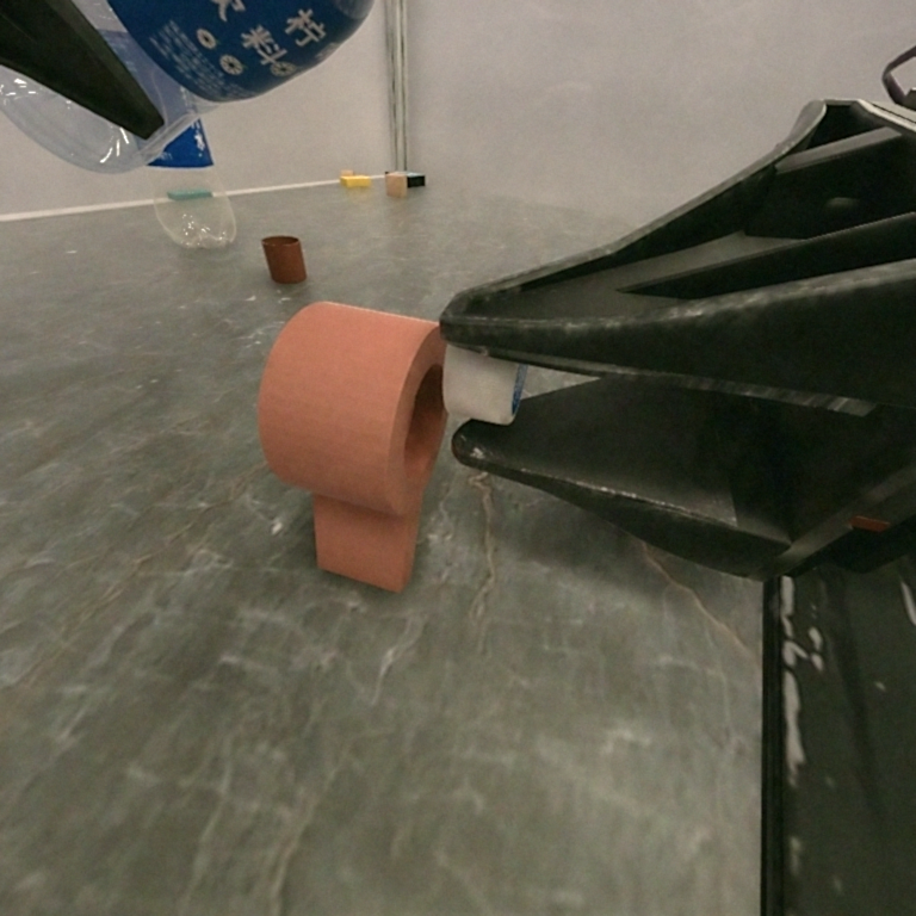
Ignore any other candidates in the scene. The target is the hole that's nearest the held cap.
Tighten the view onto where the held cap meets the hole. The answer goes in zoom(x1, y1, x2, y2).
zoom(250, 20, 710, 480)
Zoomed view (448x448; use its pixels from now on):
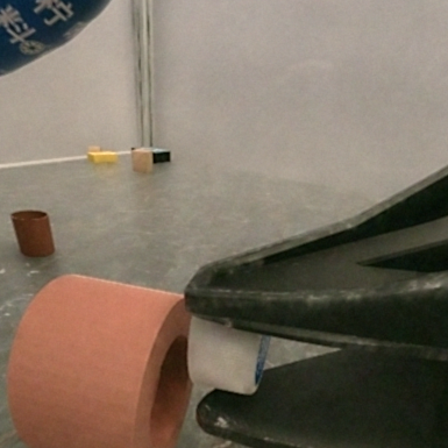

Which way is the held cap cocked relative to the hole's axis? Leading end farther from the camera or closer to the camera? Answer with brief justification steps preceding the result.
Leading end at [207, 326]
10 mm back along its center line: [245, 333]
If it were straight, that would be at [245, 333]
The difference has a component of 0.3 px closer to the camera
At about 0.57 px/mm, that's 0.3 / 0.57 = 0.5 mm
Its tail end leans asin(0.5 / 10) = 3° that way, so its leading end points farther from the camera
Answer: Farther

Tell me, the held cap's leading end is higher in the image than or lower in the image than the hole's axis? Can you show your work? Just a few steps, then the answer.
Leading end at [207, 326], hole at [172, 393]
Gap along the axis ≈ 6.0 mm
Pushed straight in, it lands at [185, 321]
Its miss has a component of 72.7 px up in the image
Scale that way ≈ 3.79 px/mm
Offset = 72.7 / 3.79 = 19.2 mm
Answer: Higher

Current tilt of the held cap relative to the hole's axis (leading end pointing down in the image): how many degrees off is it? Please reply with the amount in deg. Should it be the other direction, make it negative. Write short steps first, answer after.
Leading end at [207, 326]
10 mm back along its center line: [245, 333]
If it were straight, that would be at [245, 333]
The difference has a component of 0.4 px up in the image
At about 4.06 px/mm, that's 0.4 / 4.06 = 0.1 mm
Its tail end leans asin(0.1 / 10) = 1° that way, so its leading end points down in the image
Answer: 1

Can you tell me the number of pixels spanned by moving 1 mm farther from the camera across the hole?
1.0

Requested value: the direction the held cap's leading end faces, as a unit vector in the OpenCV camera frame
[-0.95, -0.24, 0.21]
